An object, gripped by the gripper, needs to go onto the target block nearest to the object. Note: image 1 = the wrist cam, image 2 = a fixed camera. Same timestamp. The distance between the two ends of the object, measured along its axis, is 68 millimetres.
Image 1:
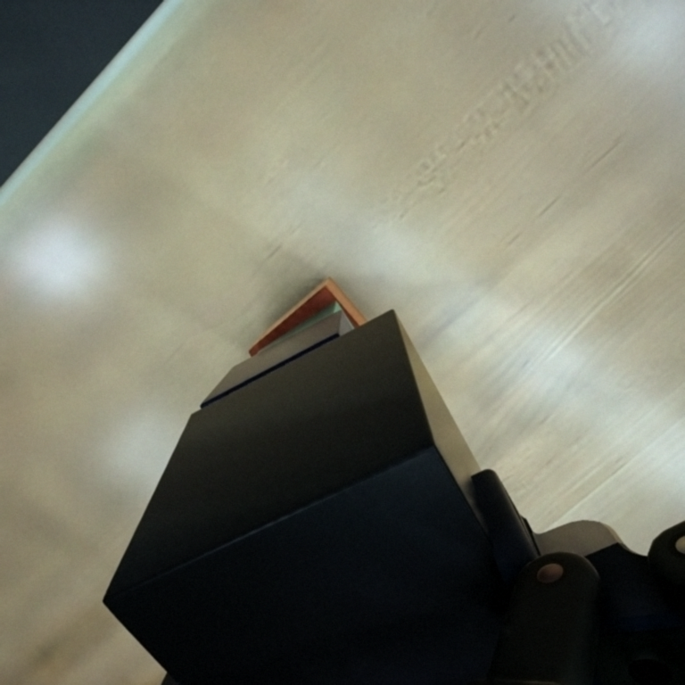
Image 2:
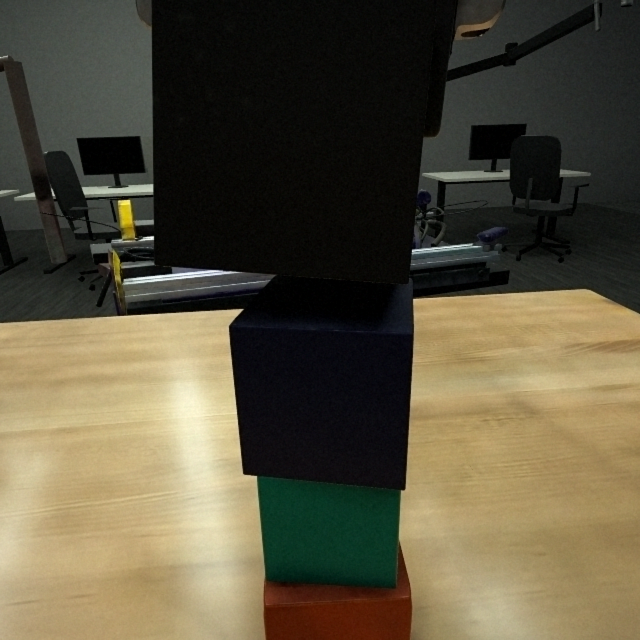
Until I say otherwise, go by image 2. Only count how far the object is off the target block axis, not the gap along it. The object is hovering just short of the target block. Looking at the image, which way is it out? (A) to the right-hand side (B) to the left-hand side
B

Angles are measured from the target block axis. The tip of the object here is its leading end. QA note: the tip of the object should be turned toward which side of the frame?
Right

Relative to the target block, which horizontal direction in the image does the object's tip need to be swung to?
Right

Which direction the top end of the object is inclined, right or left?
It is inclined to the right.

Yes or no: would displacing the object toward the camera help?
Yes

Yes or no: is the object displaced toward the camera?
No

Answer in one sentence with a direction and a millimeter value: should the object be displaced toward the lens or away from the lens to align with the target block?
It should be displaced 8.2 mm toward the lens.

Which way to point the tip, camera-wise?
Away from the camera.
